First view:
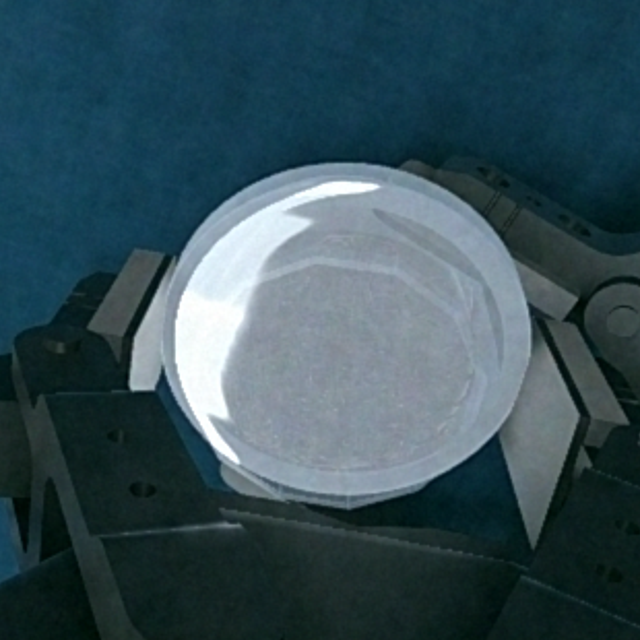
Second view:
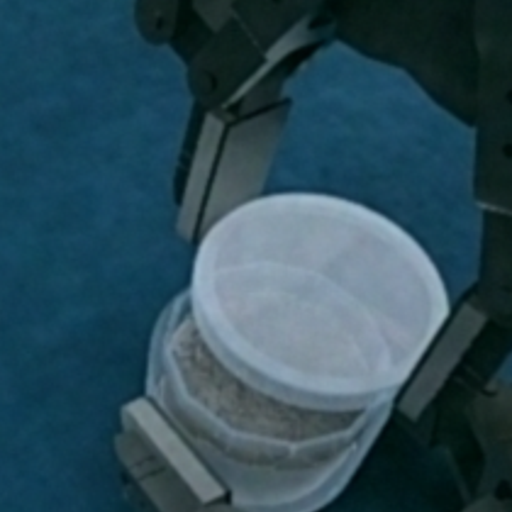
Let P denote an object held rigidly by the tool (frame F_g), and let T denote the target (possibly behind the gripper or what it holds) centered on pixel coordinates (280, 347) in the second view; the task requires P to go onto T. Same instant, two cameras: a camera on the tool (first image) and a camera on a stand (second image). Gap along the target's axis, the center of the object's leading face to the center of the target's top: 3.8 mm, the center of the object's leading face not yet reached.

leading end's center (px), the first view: (341, 332)
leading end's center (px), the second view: (318, 302)
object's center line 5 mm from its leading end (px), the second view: (323, 289)
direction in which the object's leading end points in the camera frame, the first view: [0.13, -0.52, 0.84]
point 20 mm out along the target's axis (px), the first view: (328, 458)
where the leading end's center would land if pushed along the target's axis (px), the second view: (314, 312)

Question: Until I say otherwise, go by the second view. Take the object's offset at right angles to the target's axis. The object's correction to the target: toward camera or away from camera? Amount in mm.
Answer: Toward camera, 14 mm.
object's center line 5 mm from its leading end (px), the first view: (340, 347)
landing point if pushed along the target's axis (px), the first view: (342, 321)
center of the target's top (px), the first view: (333, 392)
